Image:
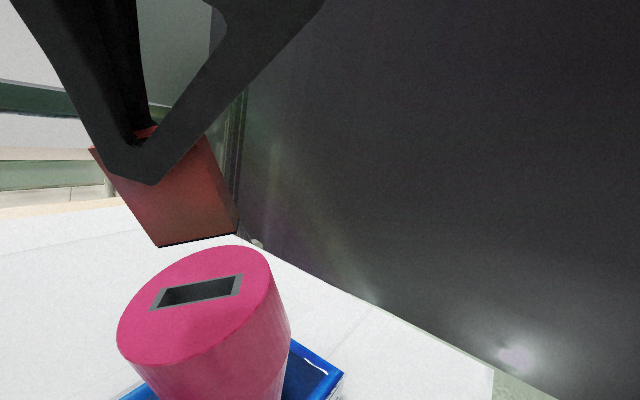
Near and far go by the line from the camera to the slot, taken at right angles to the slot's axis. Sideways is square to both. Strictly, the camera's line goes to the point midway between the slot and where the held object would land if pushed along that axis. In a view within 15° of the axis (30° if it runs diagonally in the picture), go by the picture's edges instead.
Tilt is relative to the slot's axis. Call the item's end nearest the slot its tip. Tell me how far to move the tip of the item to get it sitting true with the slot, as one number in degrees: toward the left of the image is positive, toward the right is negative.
3°

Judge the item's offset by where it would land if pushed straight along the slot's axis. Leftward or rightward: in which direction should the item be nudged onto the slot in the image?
Leftward

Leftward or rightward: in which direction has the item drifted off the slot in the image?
Rightward

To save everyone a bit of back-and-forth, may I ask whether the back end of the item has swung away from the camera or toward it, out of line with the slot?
Toward
